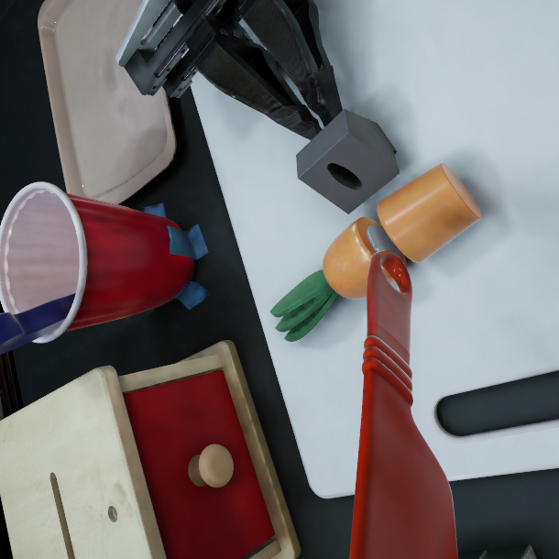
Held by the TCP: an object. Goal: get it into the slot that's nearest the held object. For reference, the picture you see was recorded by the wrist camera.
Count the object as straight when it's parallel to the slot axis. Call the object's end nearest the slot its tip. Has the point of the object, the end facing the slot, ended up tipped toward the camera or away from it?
Away from it
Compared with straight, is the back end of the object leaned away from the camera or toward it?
Toward the camera
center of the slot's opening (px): (345, 176)
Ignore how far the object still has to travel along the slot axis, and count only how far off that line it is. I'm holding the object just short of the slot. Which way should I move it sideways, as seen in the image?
Left.
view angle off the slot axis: 37°
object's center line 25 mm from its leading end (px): (391, 293)
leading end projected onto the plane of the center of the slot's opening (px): (369, 164)
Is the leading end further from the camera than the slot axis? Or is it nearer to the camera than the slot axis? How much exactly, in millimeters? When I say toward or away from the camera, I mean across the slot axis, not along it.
4.7 mm nearer
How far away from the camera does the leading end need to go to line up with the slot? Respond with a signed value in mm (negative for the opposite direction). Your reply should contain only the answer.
4.7
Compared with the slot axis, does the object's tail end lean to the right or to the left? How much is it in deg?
6° left
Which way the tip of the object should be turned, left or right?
It should be turned to the left.
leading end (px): (390, 258)
